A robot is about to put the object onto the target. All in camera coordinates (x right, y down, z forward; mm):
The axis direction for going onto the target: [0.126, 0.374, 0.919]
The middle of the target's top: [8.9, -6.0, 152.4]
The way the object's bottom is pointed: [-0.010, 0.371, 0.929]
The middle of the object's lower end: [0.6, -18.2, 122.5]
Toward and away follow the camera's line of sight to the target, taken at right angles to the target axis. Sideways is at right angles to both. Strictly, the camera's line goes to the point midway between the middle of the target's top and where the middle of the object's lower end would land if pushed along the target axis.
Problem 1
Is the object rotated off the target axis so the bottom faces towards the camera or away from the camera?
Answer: Away

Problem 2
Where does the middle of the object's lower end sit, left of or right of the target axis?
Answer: Left

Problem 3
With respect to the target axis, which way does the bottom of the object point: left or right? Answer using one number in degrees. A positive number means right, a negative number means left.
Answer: -7.6
